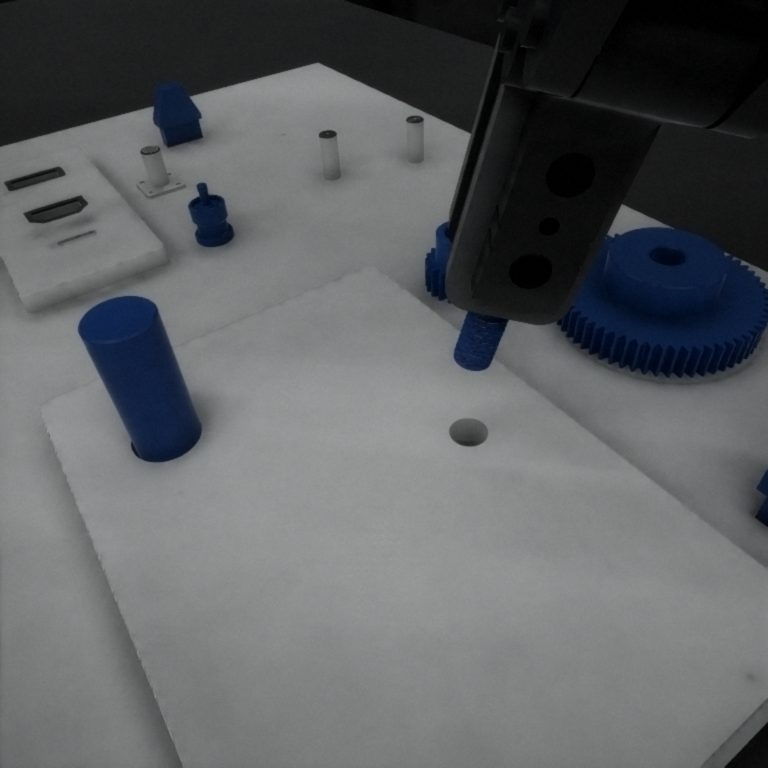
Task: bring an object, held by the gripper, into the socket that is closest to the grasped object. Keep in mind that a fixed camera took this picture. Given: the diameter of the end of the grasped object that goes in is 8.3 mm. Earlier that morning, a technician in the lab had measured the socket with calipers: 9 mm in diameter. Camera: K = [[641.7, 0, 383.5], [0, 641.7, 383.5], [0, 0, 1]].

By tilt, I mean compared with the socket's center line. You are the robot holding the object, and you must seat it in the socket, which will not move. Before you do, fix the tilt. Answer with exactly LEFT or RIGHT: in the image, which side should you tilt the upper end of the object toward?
LEFT
